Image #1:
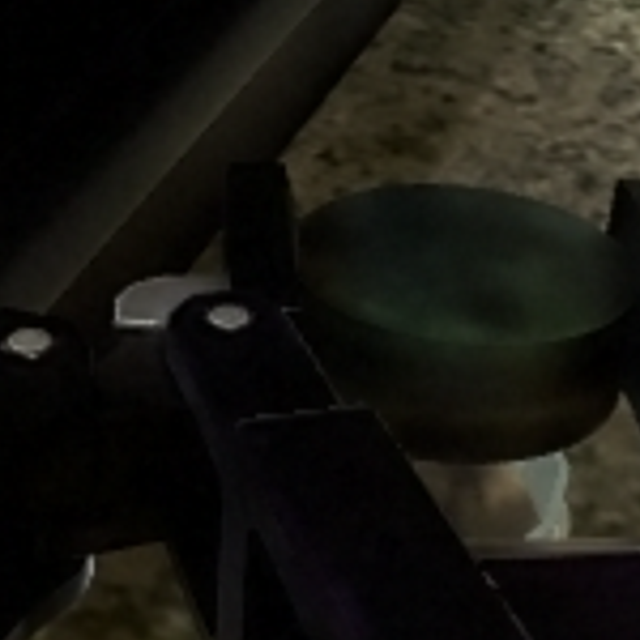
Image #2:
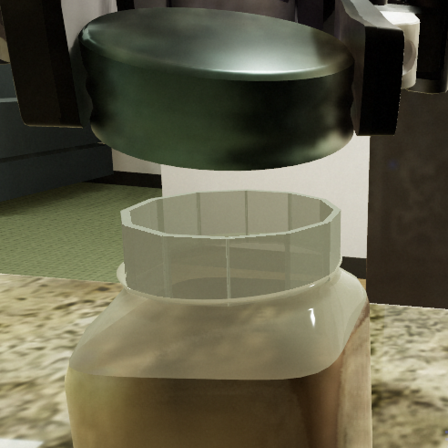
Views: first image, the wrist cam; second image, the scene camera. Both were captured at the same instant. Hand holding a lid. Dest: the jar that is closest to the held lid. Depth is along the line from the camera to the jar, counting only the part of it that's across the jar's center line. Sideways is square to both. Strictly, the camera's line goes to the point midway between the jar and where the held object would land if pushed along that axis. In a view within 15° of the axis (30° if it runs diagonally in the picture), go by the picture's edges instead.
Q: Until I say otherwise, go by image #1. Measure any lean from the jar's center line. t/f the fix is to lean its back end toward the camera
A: true
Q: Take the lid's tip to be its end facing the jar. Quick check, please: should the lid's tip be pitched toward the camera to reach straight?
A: No
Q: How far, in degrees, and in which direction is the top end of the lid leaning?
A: 3° to the left
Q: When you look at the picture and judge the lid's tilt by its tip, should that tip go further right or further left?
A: The tip should go further left.
